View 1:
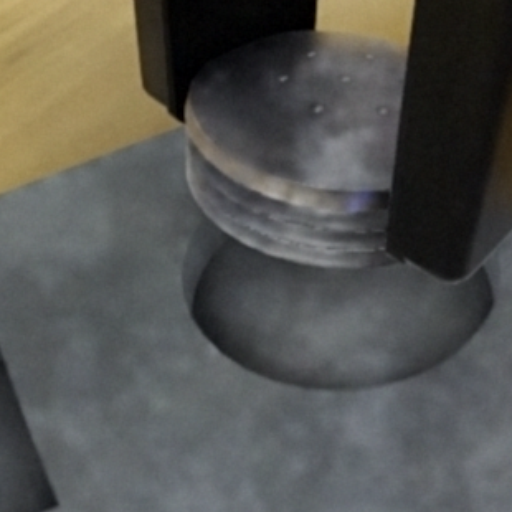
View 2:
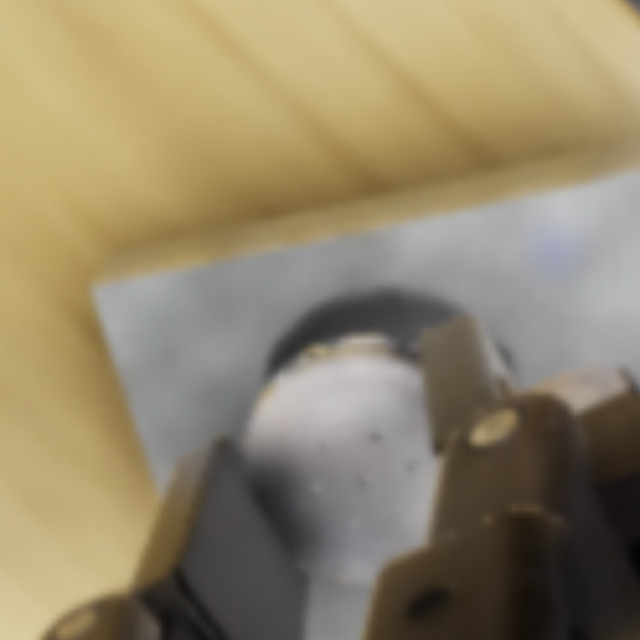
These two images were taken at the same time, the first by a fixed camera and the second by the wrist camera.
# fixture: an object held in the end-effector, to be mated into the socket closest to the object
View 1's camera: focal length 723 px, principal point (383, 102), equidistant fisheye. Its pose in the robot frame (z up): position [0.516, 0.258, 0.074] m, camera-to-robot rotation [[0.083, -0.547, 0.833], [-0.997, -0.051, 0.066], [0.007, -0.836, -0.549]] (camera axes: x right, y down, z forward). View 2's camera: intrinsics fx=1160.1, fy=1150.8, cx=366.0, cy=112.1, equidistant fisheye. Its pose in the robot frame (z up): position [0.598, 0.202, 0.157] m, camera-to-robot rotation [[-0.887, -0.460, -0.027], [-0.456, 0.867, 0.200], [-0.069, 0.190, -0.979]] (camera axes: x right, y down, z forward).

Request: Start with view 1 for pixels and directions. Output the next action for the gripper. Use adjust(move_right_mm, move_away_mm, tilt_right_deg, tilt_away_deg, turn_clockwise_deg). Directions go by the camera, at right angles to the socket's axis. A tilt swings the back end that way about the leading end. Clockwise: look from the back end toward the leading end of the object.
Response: adjust(0.4, -1.9, -8, -2, 0)
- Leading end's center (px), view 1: (333, 166)
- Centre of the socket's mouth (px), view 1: (340, 258)
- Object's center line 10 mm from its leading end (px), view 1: (344, 84)
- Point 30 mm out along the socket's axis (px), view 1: (331, 18)
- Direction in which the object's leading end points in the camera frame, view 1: [-0.14, 0.85, 0.51]
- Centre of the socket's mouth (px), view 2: (389, 412)
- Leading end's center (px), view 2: (369, 450)
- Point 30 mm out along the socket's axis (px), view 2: (375, 526)
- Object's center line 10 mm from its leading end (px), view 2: (365, 477)
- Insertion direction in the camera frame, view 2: [0.07, -0.19, 0.98]
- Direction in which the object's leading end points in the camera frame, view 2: [0.05, -0.05, 1.00]
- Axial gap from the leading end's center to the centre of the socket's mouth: 11.8 mm
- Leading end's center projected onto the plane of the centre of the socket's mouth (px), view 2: (375, 410)
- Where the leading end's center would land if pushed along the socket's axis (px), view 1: (336, 246)
